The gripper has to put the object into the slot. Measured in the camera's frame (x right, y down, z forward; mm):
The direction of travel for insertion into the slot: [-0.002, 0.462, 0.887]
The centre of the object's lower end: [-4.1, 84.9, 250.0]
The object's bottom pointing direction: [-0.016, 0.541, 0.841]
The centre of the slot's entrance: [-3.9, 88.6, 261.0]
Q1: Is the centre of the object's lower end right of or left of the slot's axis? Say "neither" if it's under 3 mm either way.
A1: neither
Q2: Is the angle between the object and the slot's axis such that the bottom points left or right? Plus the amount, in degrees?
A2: 1 deg left
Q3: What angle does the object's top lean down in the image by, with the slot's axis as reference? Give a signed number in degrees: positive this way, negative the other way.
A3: -5
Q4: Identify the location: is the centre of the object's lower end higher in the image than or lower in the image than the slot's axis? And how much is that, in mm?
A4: 1.8 mm lower
